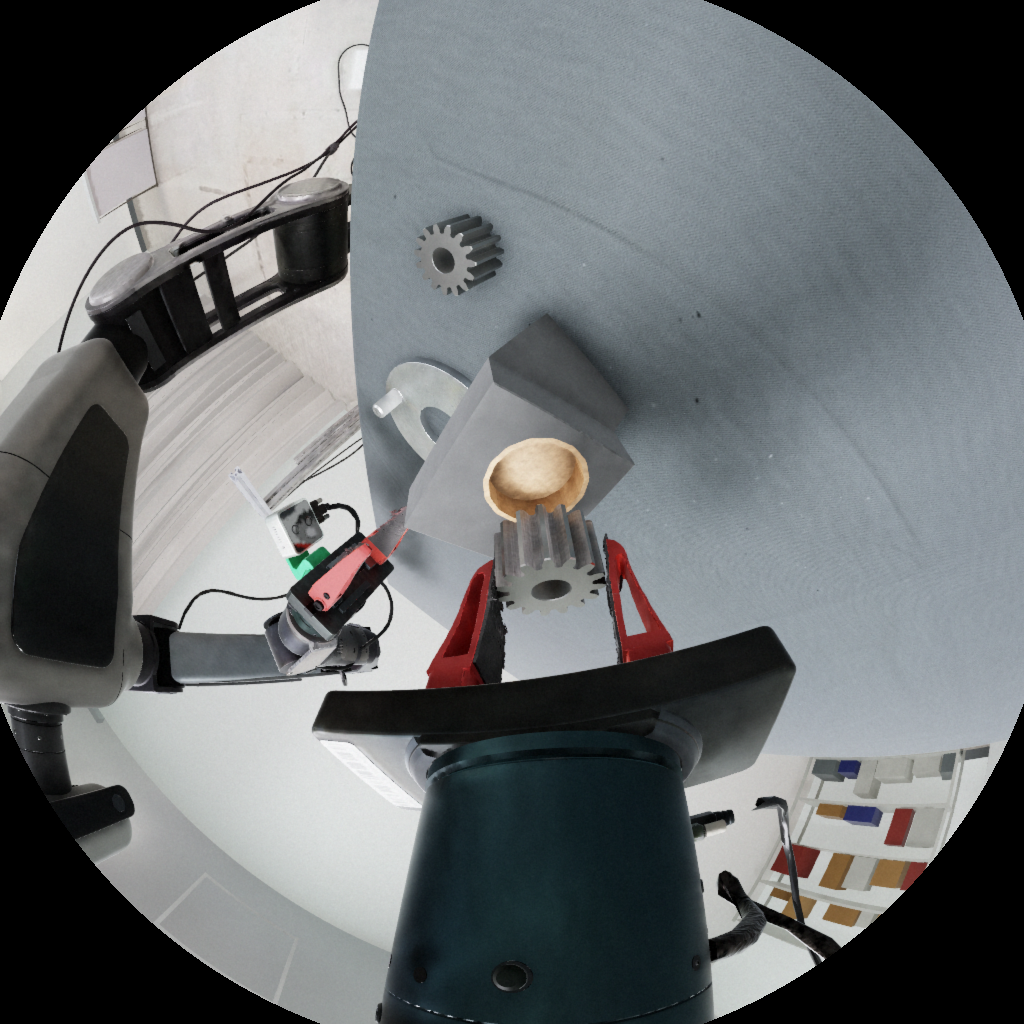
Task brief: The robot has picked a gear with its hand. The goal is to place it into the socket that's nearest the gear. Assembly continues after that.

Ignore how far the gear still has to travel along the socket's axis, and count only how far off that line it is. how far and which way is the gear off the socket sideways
3 mm left
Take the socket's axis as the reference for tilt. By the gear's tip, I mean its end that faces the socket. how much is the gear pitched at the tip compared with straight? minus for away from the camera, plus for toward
+5°
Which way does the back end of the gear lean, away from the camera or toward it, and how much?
Away from the camera, 5 degrees.
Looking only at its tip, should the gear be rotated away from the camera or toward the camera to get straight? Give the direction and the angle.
Away from the camera, 5°
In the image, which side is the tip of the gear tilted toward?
Right
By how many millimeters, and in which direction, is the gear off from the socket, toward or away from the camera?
7 mm away from the camera
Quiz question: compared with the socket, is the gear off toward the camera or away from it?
Away from it
